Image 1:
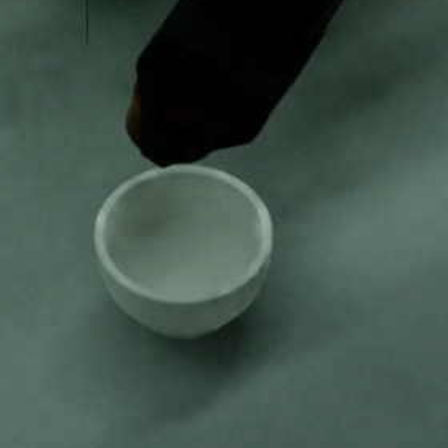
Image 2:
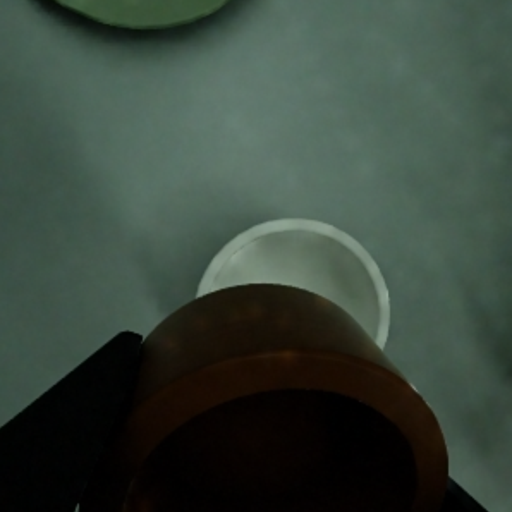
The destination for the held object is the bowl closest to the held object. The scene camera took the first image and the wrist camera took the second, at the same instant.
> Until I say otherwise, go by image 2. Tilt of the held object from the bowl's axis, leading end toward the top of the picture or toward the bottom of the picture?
Up

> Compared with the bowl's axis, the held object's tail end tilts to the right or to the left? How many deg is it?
3 deg right

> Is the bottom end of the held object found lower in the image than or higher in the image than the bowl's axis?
Higher

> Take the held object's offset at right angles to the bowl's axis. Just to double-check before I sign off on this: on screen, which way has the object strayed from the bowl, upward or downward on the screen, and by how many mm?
Upward, 5.8 mm
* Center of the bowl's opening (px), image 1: (183, 231)
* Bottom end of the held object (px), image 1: (171, 130)
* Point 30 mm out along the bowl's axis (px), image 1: (182, 196)
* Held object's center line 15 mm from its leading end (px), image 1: (177, 110)
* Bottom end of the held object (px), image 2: (257, 400)
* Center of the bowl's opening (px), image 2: (295, 320)
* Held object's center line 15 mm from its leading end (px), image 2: (268, 456)
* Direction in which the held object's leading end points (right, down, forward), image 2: [-0.18, -0.36, 0.91]
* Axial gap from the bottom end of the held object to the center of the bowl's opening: 111.9 mm
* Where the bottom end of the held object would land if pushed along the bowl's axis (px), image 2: (244, 309)
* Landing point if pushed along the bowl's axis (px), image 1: (174, 267)

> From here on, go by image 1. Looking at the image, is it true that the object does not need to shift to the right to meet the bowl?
No

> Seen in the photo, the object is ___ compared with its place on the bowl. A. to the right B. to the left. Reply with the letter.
B

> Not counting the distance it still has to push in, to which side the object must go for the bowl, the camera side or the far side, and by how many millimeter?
To the far side, 24.5 mm.
